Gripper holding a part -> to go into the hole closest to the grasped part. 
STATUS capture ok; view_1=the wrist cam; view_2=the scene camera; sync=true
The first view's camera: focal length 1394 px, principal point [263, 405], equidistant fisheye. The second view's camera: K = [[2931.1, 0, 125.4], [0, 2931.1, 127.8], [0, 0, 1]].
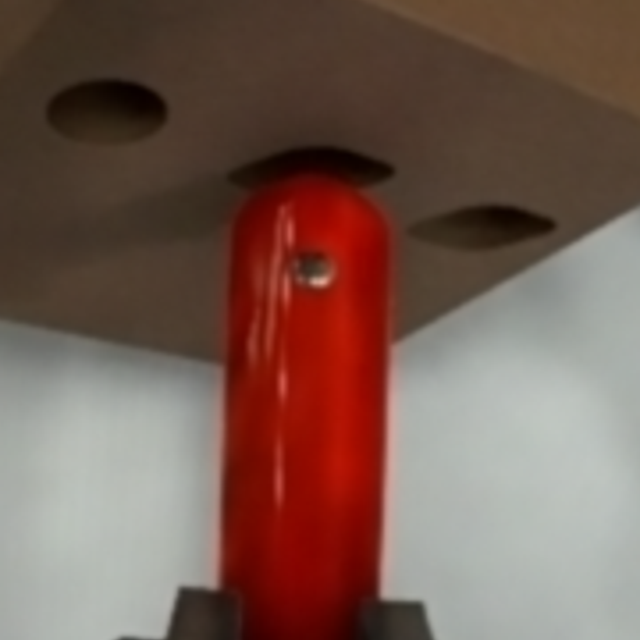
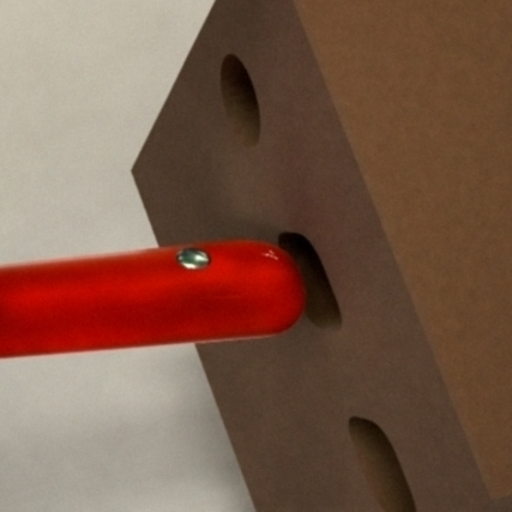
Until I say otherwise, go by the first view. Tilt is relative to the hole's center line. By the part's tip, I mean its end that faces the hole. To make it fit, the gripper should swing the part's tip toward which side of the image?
Left
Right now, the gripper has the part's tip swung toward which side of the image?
Right
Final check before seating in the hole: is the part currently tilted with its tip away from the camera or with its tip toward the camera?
It is tilted with its tip 6° away from the camera.
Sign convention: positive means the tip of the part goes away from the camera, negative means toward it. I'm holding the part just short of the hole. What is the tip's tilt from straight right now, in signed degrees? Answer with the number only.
6
